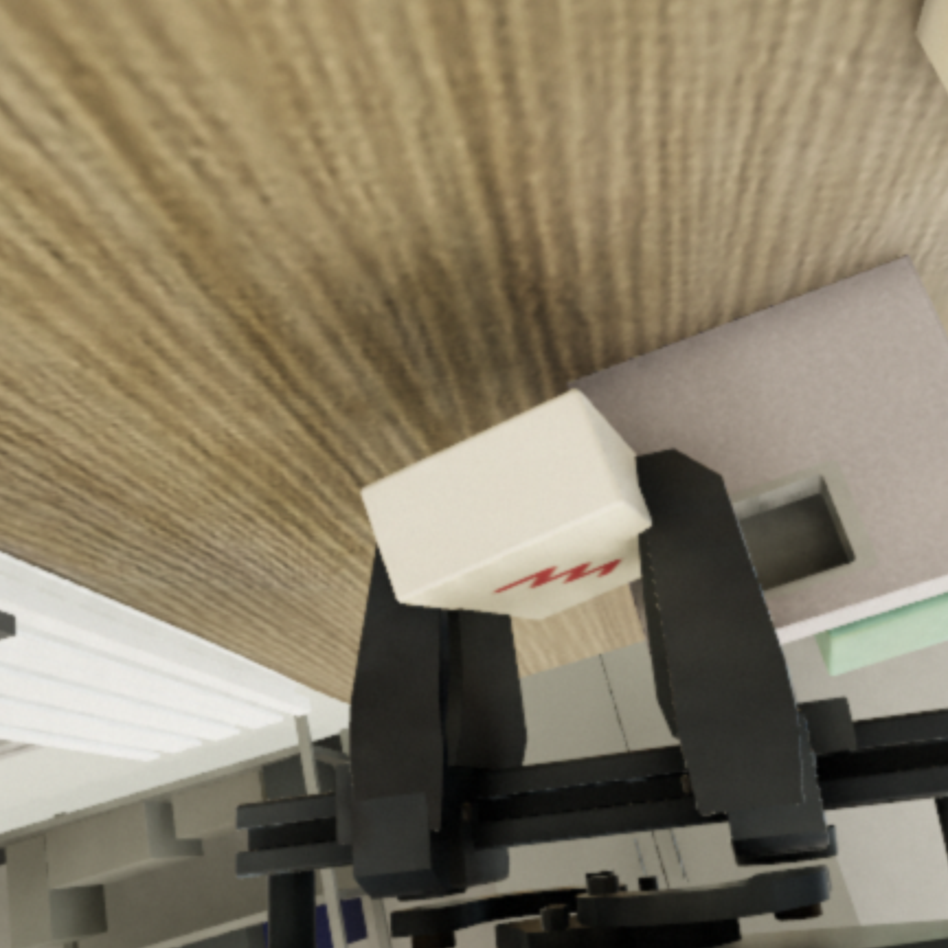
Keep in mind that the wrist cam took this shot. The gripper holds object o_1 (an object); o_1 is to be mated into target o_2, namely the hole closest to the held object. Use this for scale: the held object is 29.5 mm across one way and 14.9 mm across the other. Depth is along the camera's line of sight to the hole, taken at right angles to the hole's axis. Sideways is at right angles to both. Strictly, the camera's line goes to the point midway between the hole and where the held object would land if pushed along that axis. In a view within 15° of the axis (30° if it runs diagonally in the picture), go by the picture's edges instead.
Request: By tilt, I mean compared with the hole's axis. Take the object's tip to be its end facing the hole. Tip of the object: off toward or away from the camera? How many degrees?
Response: Away, 7.5°
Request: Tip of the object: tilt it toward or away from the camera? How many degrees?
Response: Toward, 7.5°
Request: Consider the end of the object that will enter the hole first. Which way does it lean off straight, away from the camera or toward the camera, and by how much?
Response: Away from the camera, 7.5°
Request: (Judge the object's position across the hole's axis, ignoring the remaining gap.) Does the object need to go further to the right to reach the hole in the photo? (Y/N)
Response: Y
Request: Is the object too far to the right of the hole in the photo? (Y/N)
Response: N
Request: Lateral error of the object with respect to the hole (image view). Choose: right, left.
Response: Left
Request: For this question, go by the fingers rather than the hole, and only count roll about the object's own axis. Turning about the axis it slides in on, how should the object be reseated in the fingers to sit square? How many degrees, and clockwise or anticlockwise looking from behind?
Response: 12.8 degrees clockwise
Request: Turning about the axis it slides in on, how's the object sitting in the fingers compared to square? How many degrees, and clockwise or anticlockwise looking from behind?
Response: 12.8 degrees anticlockwise
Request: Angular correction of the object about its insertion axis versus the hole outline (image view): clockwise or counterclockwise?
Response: clockwise
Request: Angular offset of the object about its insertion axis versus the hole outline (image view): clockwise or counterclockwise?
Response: counterclockwise
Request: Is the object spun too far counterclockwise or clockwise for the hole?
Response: Counterclockwise
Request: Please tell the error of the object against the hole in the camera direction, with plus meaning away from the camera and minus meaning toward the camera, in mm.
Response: +12 mm
